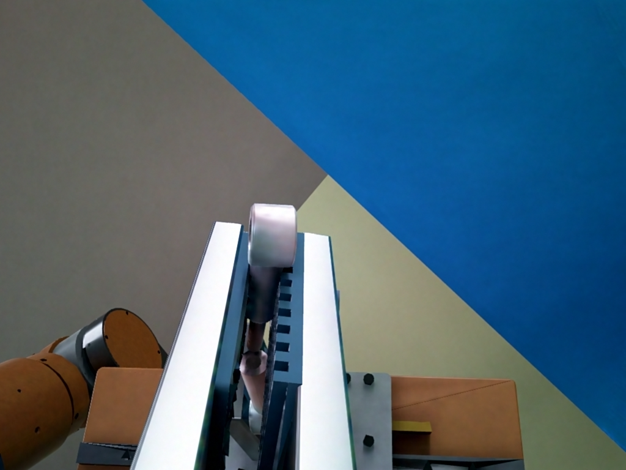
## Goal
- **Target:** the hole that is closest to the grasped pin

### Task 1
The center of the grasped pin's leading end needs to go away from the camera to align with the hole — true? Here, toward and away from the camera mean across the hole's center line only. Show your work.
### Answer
Leading end at (254, 345), hole at (253, 362)
Gap along the axis ≈ 0.6 mm
Pushed straight in, it lands at (254, 347)
Its miss has a component of 14.7 px away from the camera
Scale that way ≈ 4.16 px/mm
Offset = 14.7 / 4.16 = 3.5 mm
So: no
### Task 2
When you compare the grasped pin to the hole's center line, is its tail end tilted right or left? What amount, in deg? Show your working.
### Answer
Leading end at (254, 345)
30 mm back along its center line: (267, 263)
If it were straight, that would be at (233, 259)
The difference has a component of 31.3 px right
At about 5.75 px/mm, that's 31.3 / 5.75 = 5.4 mm
Its tail end leans asin(5.4 / 30) = 10° that way, so its leading end points left
So: 10 deg right
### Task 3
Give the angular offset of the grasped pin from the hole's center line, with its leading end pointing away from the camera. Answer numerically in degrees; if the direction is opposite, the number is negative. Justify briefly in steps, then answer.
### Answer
Leading end at (254, 345)
30 mm back along its center line: (267, 263)
If it were straight, that would be at (233, 259)
The difference has a component of 9.7 px towards the camera
At about 4.48 px/mm, that's 9.7 / 4.48 = 2.2 mm
Its tail end leans asin(2.2 / 30) = 4° that way, so its leading end points away from the camera
So: 4
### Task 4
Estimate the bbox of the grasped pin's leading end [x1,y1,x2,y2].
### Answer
[246, 339, 261, 352]
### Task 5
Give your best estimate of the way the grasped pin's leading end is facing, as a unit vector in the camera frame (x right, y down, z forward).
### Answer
[-0.15, 0.62, 0.77]
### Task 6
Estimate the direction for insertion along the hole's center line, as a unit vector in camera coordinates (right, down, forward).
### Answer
[0.04, 0.64, 0.76]
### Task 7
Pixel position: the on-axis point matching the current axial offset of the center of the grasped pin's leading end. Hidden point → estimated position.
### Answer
(253, 361)
